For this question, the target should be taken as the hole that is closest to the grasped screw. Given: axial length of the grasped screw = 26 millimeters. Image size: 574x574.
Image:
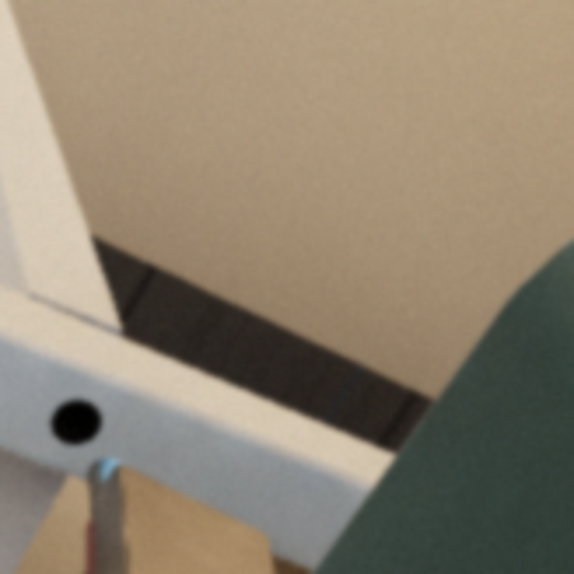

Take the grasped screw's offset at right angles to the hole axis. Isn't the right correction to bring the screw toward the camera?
No
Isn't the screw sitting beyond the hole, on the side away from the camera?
No
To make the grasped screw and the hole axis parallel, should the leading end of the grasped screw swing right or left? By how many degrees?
Can't tell exactly from this view: probably between 33.0 degrees left and 10.0 degrees right. A closer look or another angle would help.
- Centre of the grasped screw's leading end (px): (107, 472)
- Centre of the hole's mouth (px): (76, 422)
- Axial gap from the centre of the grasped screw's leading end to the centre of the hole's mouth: 17.4 mm
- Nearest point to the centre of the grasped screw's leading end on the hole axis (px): (95, 493)
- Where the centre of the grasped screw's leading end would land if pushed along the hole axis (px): (87, 402)
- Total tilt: 4.6 degrees
